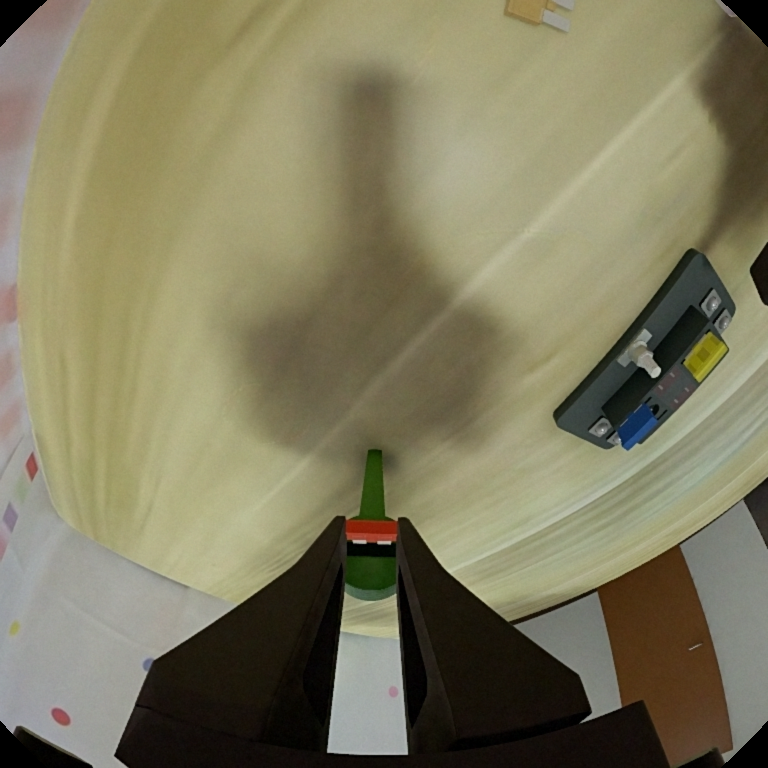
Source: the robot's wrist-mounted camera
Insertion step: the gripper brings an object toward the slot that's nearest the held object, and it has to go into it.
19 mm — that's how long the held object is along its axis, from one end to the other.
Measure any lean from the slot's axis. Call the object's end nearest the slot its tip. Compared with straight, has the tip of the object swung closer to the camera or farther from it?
farther

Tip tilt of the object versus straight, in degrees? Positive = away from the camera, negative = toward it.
+10°

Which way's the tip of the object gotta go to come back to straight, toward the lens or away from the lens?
Toward
